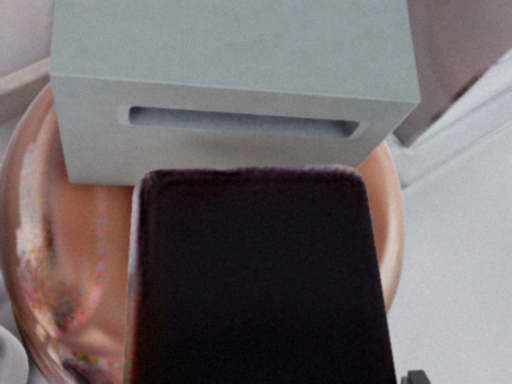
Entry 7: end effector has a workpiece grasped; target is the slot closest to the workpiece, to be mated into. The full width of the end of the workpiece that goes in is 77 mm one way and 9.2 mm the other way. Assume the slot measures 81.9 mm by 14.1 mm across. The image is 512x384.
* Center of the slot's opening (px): (246, 123)
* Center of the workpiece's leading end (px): (248, 171)
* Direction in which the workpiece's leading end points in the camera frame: [-0.05, -0.87, 0.48]
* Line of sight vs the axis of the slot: 63°
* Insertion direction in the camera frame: [-0.04, -0.94, 0.35]
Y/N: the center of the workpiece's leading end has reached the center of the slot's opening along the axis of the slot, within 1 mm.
No
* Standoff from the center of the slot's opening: 19.6 mm
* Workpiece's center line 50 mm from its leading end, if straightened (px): (253, 320)
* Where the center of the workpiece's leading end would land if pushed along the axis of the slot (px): (246, 119)
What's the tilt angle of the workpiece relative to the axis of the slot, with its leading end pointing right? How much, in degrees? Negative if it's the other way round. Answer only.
-1
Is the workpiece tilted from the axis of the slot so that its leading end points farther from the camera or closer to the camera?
Farther
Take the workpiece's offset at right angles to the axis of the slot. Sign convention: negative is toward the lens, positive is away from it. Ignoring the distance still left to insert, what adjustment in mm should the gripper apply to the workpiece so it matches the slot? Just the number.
2.6
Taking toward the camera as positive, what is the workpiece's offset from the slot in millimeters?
2.6 mm
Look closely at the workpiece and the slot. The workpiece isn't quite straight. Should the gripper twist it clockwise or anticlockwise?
clockwise
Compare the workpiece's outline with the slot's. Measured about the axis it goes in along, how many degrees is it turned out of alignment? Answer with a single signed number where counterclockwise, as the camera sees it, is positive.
+11 degrees
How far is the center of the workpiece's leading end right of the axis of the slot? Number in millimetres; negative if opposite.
0.2
